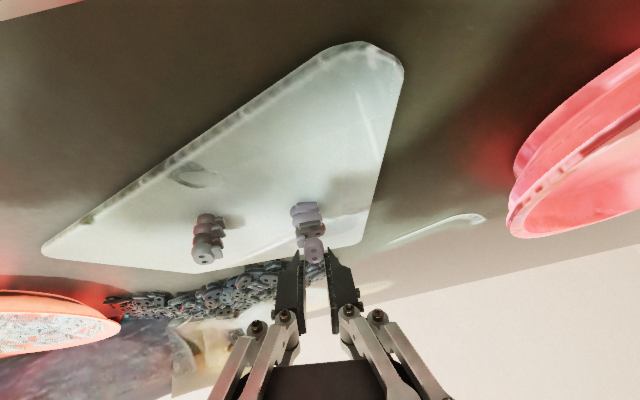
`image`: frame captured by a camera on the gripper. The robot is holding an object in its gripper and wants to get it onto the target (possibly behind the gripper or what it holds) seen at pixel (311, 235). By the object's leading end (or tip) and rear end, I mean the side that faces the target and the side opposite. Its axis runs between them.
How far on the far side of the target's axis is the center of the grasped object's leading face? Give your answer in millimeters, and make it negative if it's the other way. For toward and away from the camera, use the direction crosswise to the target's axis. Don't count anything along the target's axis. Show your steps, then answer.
Leading end at (313, 246), target at (311, 235)
Gap along the axis ≈ 8.8 mm
Pushed straight on, it lands at (311, 235)
Its miss has a component of 0.0 px to the far side
Scale that way ≈ 0.6 px/mm
Offset = 0.0 / 0.6 = 0.0 mm
=> 0.0
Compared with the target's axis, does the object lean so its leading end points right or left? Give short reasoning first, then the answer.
Leading end at (313, 246)
10 mm back along its center line: (314, 258)
If it were straight, that would be at (316, 260)
The difference has a component of 1.3 px left
At about 1.5 px/mm, that's 1.3 / 1.5 = 0.9 mm
Its rear end leans asin(0.9 / 10) = 5° that way, so its leading end points right
=> right
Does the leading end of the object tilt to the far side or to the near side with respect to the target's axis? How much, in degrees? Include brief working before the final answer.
Leading end at (313, 246)
10 mm back along its center line: (314, 258)
If it were straight, that would be at (316, 260)
The difference has a component of 1.5 px to the near side
At about 0.53 px/mm, that's 1.5 / 0.53 = 2.8 mm
Its rear end leans asin(2.8 / 10) = 16° that way, so its leading end points to the far side
=> 16 deg to the far side
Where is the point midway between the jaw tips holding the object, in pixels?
(313, 250)
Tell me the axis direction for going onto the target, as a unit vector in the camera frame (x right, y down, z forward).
[-0.19, -0.83, 0.52]
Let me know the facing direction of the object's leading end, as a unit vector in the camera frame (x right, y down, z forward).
[-0.08, -0.66, 0.74]
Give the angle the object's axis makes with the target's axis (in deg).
17
